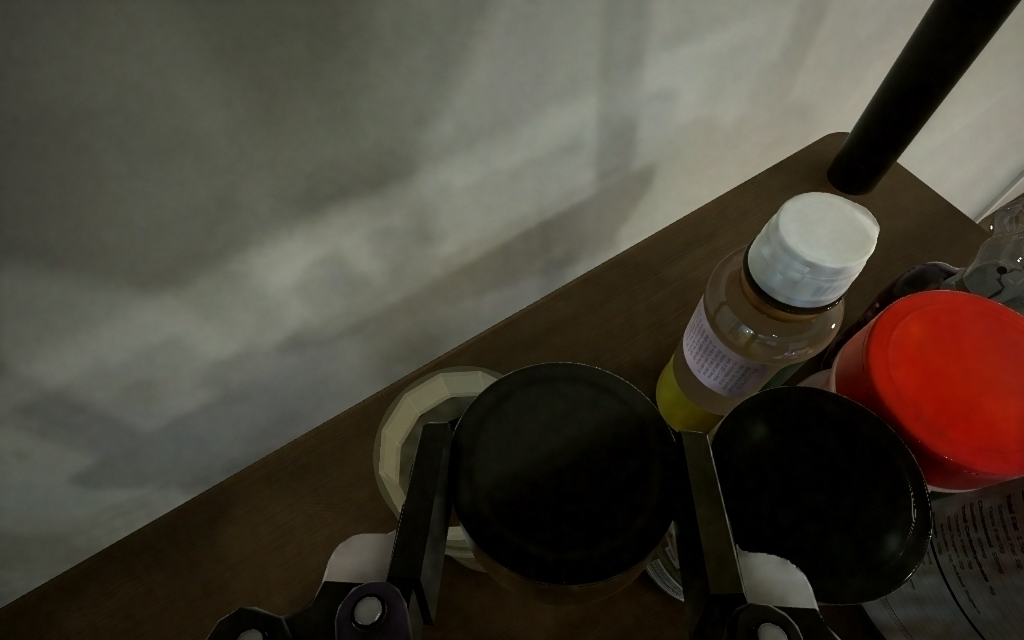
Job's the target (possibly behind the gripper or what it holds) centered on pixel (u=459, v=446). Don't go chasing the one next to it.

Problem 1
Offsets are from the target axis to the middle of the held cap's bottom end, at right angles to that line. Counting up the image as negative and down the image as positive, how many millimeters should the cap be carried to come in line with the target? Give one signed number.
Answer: -14.7 mm
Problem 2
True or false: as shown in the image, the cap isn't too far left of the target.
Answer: True
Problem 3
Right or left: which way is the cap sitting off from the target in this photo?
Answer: right
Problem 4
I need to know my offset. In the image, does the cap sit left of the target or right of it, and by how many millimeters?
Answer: Right of it, 28.4 mm
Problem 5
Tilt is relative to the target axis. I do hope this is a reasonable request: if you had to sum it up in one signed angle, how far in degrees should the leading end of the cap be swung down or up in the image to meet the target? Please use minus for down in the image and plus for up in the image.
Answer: +10°
